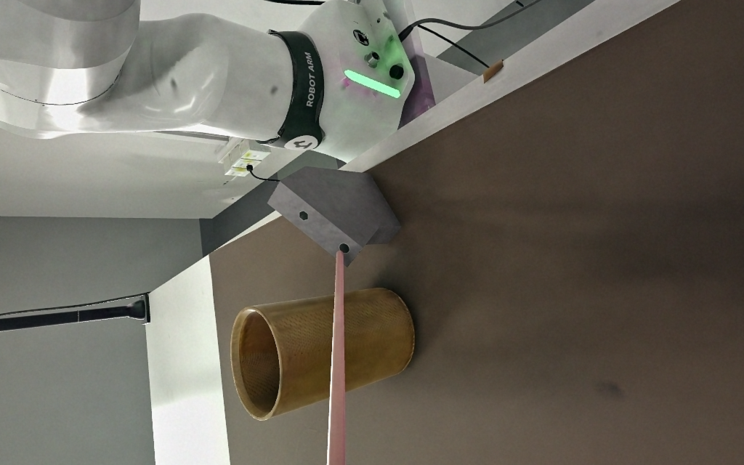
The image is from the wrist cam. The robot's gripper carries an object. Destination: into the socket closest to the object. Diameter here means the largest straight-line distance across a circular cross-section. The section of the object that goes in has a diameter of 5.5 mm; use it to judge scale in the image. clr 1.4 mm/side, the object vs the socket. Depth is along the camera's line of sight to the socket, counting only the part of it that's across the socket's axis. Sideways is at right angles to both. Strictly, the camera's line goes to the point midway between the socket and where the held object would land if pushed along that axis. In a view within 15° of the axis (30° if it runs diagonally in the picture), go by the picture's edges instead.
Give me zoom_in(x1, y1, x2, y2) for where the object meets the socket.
zoom_in(290, 200, 390, 300)
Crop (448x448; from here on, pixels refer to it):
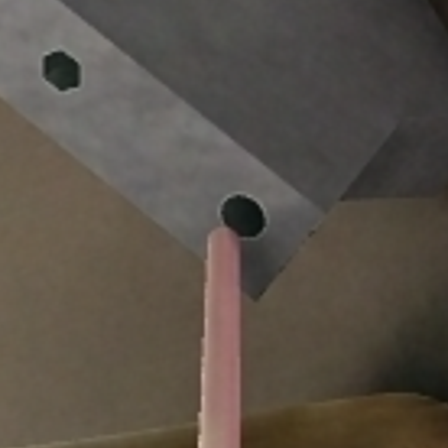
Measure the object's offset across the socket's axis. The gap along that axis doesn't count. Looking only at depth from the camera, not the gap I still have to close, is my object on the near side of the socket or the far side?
It's on the far side.
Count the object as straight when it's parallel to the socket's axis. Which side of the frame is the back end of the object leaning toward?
Right
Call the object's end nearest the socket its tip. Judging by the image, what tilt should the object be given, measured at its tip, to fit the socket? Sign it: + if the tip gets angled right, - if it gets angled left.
19.0°
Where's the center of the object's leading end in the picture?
(223, 236)
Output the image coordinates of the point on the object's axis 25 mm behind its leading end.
(221, 313)
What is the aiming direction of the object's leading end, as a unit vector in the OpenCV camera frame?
[-0.06, -0.46, 0.89]
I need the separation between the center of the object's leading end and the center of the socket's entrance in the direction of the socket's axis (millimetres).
3.5
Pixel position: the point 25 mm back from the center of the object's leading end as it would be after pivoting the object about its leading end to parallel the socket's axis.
(163, 303)
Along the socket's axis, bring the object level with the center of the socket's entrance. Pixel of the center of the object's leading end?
(231, 227)
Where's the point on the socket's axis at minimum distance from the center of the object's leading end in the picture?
(235, 225)
